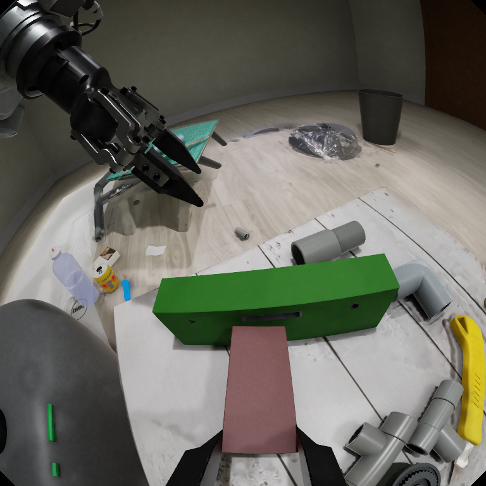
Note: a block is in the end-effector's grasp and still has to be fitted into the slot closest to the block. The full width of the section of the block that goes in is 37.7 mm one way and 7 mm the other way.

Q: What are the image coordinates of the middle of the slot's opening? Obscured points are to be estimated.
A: (271, 317)
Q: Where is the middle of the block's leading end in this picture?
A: (258, 328)
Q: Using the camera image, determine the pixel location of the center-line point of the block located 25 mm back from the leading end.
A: (259, 361)
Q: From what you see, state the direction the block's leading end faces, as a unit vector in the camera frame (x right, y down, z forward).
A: [0.02, -0.62, 0.78]
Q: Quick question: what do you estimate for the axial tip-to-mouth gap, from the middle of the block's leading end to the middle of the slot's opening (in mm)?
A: 5.7
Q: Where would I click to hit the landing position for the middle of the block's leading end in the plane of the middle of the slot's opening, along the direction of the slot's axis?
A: (258, 321)
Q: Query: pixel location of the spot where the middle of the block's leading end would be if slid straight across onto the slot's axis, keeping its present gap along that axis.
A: (272, 324)
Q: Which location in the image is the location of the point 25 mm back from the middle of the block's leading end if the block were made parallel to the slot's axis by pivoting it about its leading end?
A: (258, 362)
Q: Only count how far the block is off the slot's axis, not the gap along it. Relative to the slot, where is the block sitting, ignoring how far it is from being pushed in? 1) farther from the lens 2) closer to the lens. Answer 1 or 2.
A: 1
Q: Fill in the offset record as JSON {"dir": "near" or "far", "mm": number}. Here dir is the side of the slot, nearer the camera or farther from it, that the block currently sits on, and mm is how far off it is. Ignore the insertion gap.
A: {"dir": "far", "mm": 4.9}
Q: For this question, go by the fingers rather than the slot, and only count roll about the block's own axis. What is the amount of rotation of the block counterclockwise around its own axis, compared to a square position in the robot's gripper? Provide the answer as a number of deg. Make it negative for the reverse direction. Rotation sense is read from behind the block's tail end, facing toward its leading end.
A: -7
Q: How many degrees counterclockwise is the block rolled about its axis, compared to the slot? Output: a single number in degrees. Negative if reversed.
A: -12
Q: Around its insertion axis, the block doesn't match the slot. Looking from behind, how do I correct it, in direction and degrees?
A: Counter-clockwise by 12°
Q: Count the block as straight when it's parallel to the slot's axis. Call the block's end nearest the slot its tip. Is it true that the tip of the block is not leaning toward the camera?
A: Yes
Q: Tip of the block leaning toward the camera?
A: No
